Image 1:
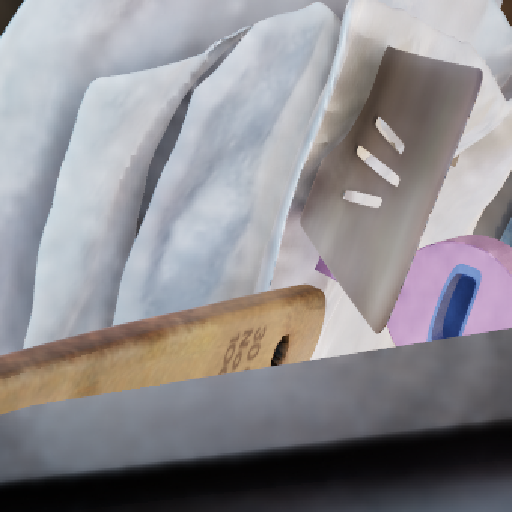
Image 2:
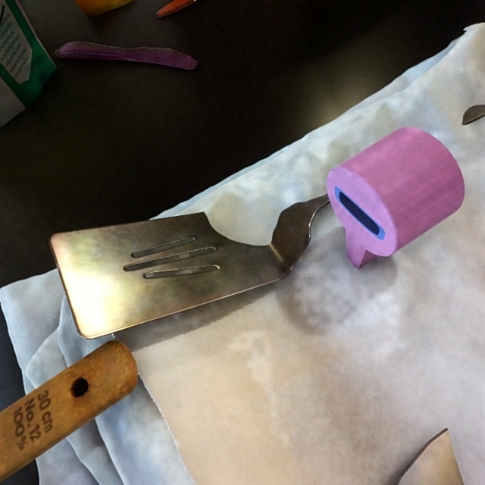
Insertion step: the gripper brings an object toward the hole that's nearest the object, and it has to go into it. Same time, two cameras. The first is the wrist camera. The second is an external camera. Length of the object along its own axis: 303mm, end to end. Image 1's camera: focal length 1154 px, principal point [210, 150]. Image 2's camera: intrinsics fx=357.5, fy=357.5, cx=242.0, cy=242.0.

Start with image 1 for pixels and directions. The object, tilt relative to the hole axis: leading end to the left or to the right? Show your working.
Leading end at [304, 333]
50 mm back along its center line: [193, 371]
If it were straight, that would be at [201, 375]
The difference has a component of 8.4 px to the left
At about 5.47 px/mm, that's 8.4 / 5.47 = 1.5 mm
Its tail end leans asin(1.5 / 50) = 2° that way, so its leading end points to the right
Answer: Right
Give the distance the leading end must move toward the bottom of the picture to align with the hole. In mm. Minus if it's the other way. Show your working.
Leading end at [304, 333], hole at [452, 311]
Gap along the axis ≈ 102.6 mm
Pushed straight in, it lands at [427, 283]
Its miss has a component of 27.3 px toward the top of the picture
Scale that way ≈ 3.52 px/mm
Offset = 27.3 / 3.52 = 7.8 mm
Answer: +7.8
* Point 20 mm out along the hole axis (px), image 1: [435, 321]
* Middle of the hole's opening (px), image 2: [358, 213]
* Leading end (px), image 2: [131, 358]
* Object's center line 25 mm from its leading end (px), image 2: [73, 397]
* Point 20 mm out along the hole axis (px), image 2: [316, 240]
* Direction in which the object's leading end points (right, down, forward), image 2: [0.83, -0.54, 0.10]
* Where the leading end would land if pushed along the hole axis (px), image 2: [348, 218]
